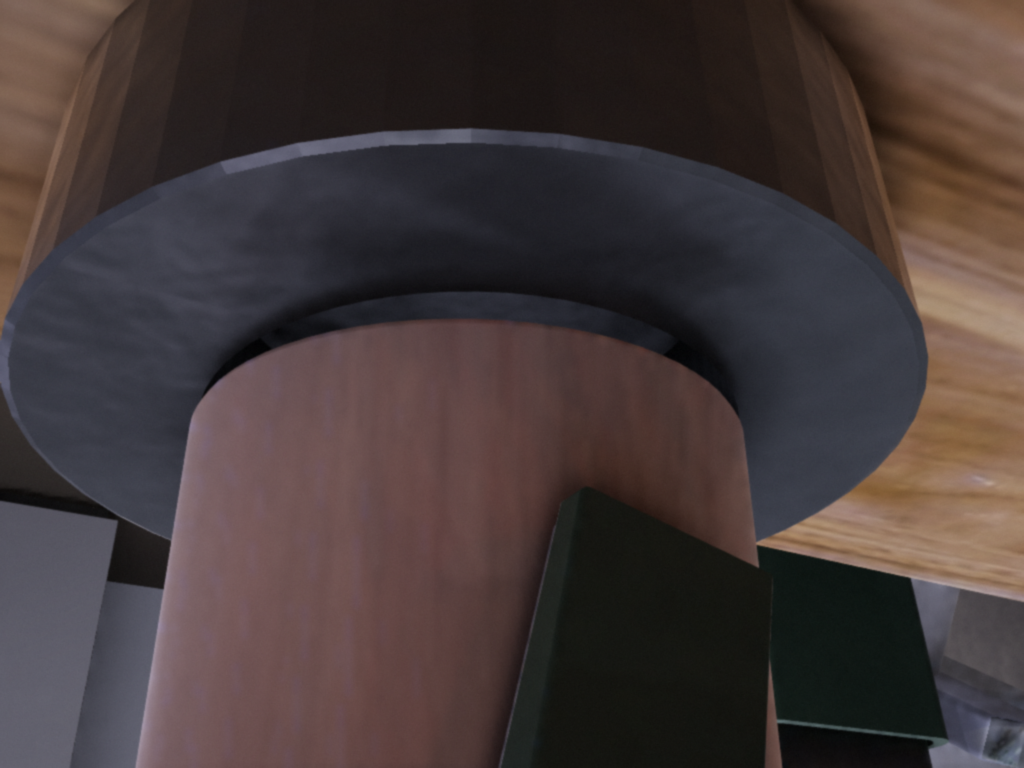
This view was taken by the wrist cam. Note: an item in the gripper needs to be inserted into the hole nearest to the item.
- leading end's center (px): [469, 456]
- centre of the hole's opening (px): [471, 448]
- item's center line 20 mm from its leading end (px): [466, 589]
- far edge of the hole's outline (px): [470, 548]
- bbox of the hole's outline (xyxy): [198, 291, 739, 548]
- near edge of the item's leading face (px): [469, 316]
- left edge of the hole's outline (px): [204, 447]
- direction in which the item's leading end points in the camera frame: [0.00, -0.89, 0.46]
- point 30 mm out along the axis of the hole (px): [470, 638]
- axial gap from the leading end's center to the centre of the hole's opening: 4.9 mm
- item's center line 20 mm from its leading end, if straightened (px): [468, 586]
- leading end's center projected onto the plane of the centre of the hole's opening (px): [469, 426]
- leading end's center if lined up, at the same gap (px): [471, 476]

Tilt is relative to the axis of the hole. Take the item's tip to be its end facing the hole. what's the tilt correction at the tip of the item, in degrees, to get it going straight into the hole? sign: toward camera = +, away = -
-3.7°

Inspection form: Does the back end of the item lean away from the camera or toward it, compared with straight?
The back end leans 3.7° away from the camera.

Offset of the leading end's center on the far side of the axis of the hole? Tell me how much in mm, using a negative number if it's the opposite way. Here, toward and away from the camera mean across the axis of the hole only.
-6.9

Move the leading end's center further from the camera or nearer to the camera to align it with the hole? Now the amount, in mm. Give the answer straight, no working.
6.9 mm further

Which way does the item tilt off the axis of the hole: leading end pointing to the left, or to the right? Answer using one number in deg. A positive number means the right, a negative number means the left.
0.8
